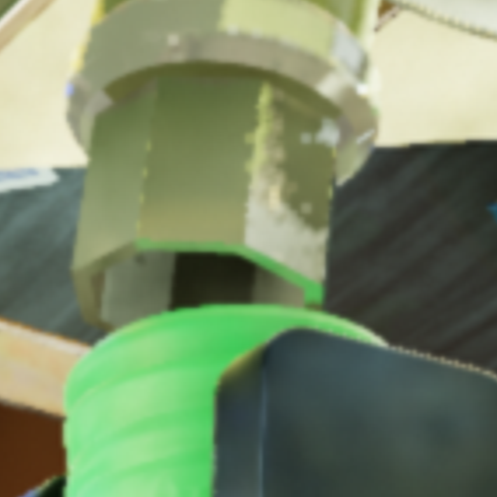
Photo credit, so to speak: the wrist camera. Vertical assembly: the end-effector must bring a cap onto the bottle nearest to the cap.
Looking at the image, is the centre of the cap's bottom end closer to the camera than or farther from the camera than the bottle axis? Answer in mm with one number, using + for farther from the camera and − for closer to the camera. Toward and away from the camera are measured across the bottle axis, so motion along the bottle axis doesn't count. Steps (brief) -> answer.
Leading end at [237, 369], bottle at [198, 304]
Gap along the axis ≈ 6.6 mm
Pushed straight on, it lands at [245, 292]
Its miss has a component of 16.6 px closer to the camera
Scale that way ≈ 6.14 px/mm
Offset = 16.6 / 6.14 = 2.7 mm
Answer: -2.7
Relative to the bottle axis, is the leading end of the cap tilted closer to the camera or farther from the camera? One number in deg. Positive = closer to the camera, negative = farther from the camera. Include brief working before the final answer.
If it were straight, the cap would be seen about 64° from end-on
It's seen about 67° from end-on
Its rear end leans 67 - 64 = 3° farther from the camera, so its leading end points closer to the camera
Answer: 3
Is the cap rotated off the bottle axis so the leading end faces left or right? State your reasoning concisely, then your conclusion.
Leading end at [237, 369]
10 mm back along its center line: [239, 495]
If it were straight, that would be at [224, 492]
The difference has a component of 15.6 px right
At about 13.82 px/mm, that's 15.6 / 13.82 = 1.1 mm
Its rear end leans asin(1.1 / 10) = 6° that way, so its leading end points left
Answer: Left
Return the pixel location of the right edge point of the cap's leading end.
[408, 369]
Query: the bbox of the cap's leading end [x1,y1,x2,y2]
[67, 296, 408, 431]
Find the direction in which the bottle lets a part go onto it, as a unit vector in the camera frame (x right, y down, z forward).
[0.14, -0.91, 0.40]
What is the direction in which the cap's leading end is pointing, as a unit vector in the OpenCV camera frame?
[0.03, -0.93, 0.37]
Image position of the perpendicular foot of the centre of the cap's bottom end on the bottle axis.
[189, 379]
